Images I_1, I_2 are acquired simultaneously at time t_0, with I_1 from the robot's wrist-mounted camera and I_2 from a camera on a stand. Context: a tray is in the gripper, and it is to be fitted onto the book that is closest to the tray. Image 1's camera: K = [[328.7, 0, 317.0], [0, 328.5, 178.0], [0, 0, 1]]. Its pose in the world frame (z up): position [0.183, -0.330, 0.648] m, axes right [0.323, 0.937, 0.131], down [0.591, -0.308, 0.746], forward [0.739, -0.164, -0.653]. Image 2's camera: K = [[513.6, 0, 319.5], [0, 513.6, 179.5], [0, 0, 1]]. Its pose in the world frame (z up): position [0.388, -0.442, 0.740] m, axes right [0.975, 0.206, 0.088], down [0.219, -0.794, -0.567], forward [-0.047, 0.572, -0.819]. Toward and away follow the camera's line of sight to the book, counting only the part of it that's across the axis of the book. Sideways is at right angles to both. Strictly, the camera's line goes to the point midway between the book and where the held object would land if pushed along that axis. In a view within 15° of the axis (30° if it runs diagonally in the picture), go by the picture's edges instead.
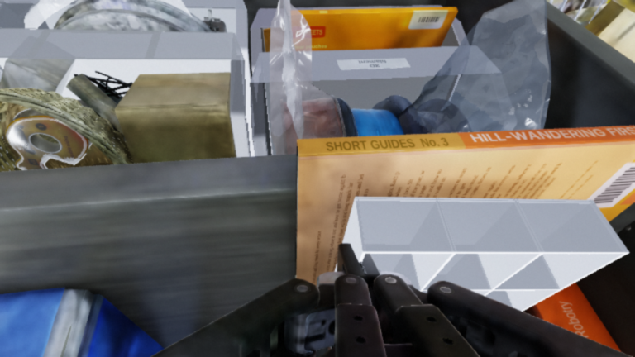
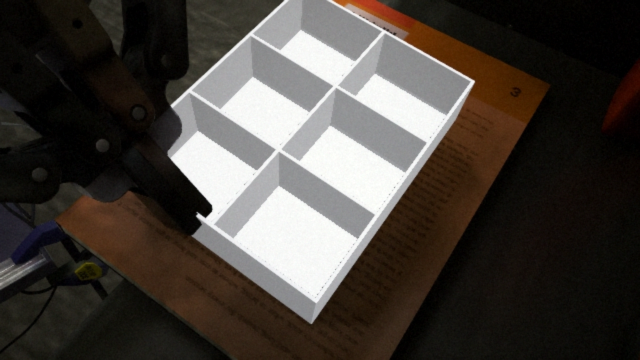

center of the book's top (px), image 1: [467, 229]
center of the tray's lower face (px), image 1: [442, 242]
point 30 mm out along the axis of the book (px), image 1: [491, 274]
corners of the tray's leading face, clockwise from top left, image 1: [354, 196], [592, 199], [499, 272], [333, 273]
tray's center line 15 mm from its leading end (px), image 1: [449, 266]
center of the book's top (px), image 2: [338, 141]
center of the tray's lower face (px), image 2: [304, 154]
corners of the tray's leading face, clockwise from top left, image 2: [132, 193], [299, 29], [455, 120], [311, 324]
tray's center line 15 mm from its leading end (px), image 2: [306, 135]
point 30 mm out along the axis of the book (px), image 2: [346, 97]
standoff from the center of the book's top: 0.98 cm
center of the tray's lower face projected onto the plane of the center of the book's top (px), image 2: [303, 167]
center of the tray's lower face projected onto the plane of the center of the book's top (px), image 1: [435, 228]
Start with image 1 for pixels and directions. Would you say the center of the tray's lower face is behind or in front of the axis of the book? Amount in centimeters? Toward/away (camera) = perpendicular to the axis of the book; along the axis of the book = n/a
1.58 cm in front
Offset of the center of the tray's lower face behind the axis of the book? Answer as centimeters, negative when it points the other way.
-1.58
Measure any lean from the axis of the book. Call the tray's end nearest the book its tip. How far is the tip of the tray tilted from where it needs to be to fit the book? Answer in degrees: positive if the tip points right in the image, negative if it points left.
+6°
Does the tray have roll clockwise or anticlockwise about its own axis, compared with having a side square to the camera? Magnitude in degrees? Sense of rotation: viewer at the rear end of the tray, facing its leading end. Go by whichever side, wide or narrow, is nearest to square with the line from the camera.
27° clockwise
